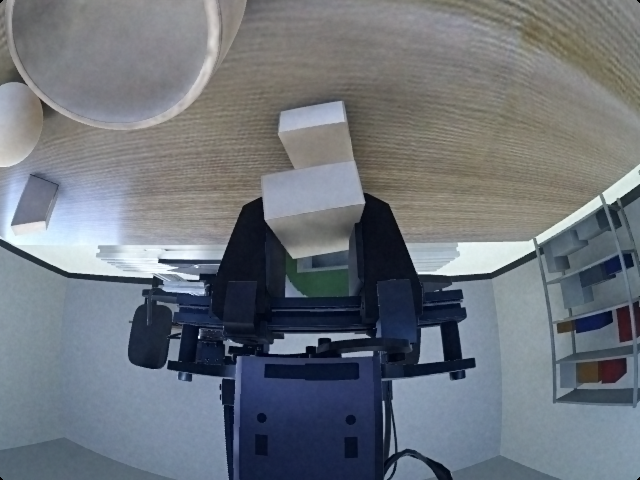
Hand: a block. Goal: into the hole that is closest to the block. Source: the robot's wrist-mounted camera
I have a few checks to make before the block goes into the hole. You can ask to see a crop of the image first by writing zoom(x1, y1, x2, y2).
zoom(220, 90, 410, 280)
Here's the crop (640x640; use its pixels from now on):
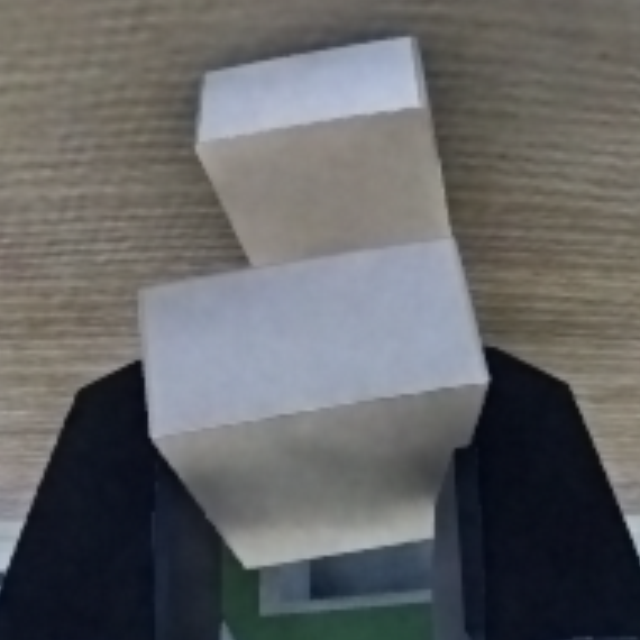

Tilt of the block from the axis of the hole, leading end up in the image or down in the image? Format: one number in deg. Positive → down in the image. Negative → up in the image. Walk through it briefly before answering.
Leading end at (336, 504)
50 mm back along its center line: (312, 375)
If it were straight, that would be at (218, 331)
The difference has a component of 50.2 px down in the image
At about 8.72 px/mm, that's 50.2 / 8.72 = 5.8 mm
Its rear end leans asin(5.8 / 50) = 7° that way, so its leading end points up in the image
=> -7

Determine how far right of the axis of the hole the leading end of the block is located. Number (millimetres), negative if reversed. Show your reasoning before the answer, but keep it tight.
Leading end at (336, 504), hole at (368, 548)
Gap along the axis ≈ 21.1 mm
Pushed straight in, it lands at (365, 548)
Its miss has a component of 2.7 px left
Scale that way ≈ 5.81 px/mm
Offset = 2.7 / 5.81 = 0.5 mm
=> -0.5

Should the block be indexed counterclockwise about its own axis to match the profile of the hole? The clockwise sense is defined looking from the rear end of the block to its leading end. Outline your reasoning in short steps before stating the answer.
Across its leading end, its midline runs from (238, 521) to (433, 488)
Matched to the hole, that would run from (237, 509) to (435, 499)
So it's rolled about 7° counterclockwise
=> No

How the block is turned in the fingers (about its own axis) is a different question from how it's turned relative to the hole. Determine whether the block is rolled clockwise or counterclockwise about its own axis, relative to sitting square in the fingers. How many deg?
Counterclockwise, 8°
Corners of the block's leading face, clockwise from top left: (232, 474), (424, 441), (443, 536), (245, 569)
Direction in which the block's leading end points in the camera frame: [0.05, 0.25, 0.97]
